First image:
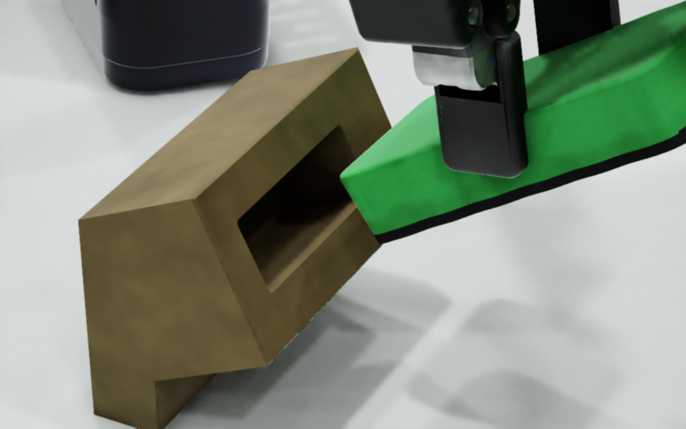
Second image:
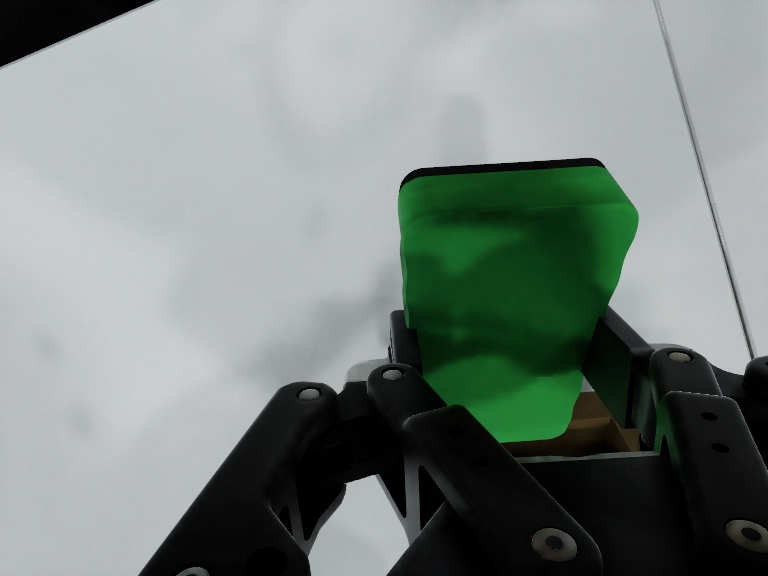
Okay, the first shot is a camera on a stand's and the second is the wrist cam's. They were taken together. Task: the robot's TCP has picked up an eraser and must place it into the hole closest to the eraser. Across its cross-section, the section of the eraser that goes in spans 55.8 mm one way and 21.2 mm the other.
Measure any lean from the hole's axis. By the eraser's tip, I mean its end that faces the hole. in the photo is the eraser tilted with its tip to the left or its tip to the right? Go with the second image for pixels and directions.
left

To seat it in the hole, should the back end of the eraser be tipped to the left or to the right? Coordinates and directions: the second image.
left

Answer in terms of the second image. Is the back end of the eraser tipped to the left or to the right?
right

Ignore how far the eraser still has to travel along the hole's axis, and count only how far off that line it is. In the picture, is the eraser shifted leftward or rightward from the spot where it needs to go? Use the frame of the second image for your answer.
It's shifted leftward.

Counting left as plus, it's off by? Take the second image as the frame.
26 mm

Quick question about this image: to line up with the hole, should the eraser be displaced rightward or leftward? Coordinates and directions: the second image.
It should be displaced rightward.

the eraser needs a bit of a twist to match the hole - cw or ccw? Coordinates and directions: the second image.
ccw

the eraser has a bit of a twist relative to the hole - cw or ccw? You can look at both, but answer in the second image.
cw

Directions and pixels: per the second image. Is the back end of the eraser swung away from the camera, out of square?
No

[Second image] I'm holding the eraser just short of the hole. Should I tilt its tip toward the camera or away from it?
Toward the camera.
